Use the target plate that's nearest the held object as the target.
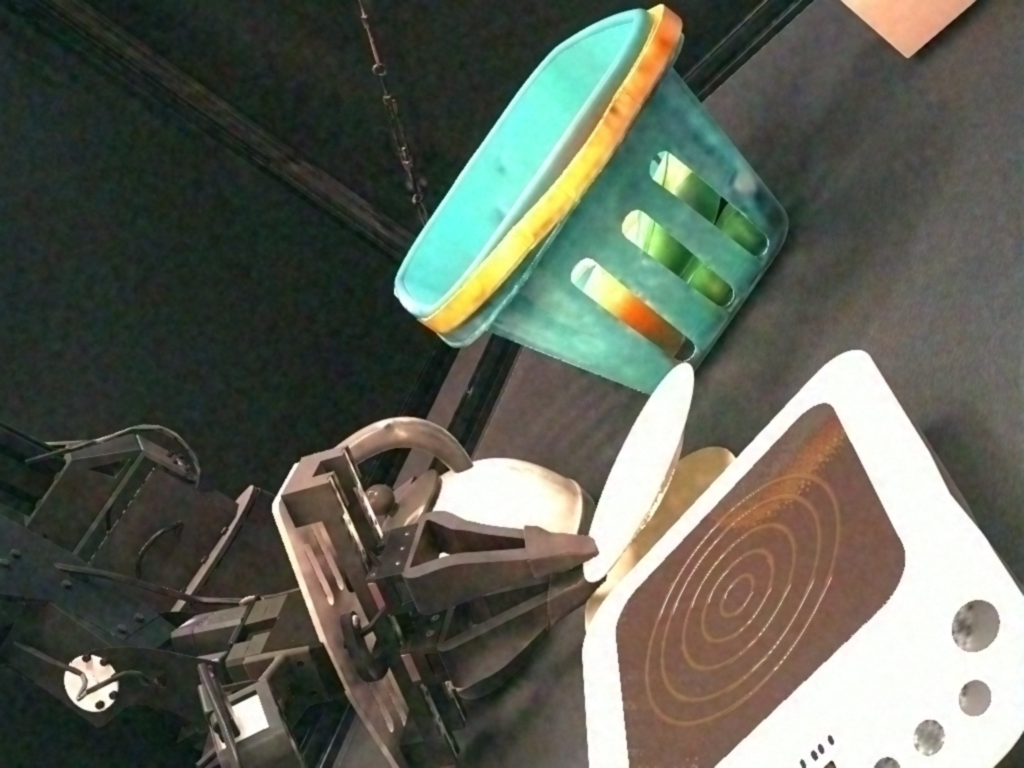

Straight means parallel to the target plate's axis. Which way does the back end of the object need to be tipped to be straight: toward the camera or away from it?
The back end needs to be tipped toward the camera.

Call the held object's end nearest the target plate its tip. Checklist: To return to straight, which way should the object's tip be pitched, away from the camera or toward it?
The tip should be pitched 9° away from the camera.

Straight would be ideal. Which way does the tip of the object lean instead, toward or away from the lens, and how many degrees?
Toward the lens, 9°

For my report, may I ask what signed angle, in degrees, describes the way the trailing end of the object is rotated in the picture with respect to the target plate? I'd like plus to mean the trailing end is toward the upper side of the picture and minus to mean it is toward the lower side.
-10°

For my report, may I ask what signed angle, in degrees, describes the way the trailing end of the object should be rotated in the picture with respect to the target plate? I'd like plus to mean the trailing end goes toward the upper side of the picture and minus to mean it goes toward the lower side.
+10°

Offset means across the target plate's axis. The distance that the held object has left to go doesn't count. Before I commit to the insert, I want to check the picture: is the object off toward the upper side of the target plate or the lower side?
It's off toward the upper side in the picture.

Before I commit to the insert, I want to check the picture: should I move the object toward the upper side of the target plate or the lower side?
Move it toward the lower side in the picture.

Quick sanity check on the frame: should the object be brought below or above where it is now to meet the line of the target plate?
Below
